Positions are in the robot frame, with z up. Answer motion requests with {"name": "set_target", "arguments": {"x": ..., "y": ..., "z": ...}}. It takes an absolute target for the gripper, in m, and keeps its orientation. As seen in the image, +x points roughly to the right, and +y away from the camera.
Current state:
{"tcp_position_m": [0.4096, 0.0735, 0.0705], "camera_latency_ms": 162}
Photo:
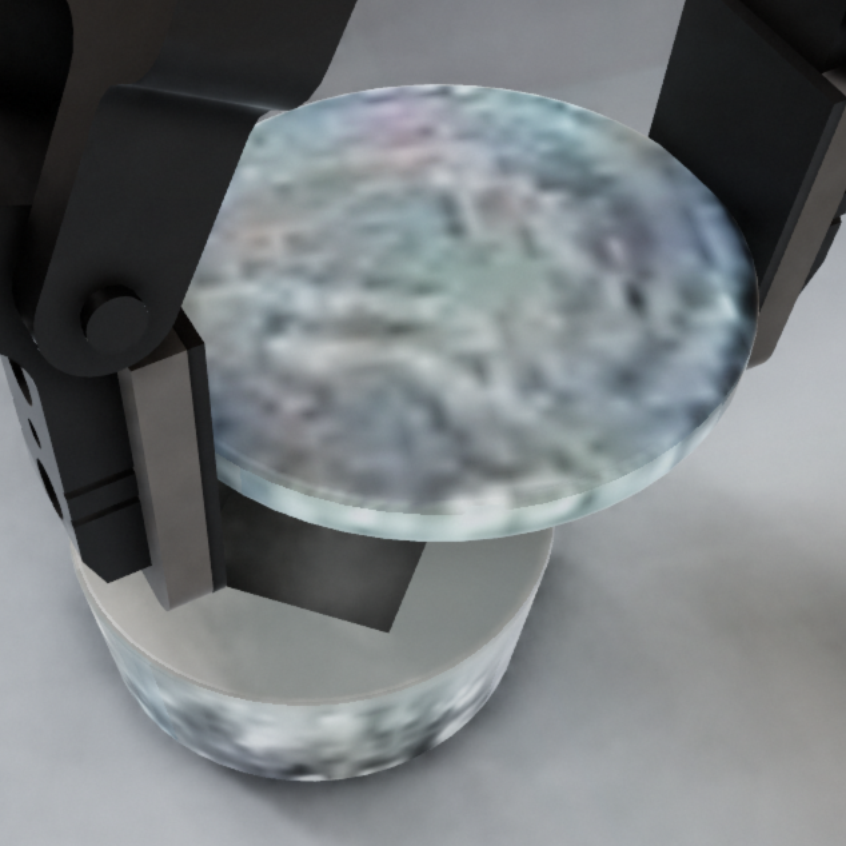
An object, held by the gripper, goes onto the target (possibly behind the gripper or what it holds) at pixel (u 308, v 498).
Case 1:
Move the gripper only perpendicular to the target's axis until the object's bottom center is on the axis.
{"name": "set_target", "arguments": {"x": 0.3965, "y": 0.0700, "z": 0.0705}}
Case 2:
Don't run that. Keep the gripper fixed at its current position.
{"name": "set_target", "arguments": {"x": 0.4096, "y": 0.0735, "z": 0.0705}}
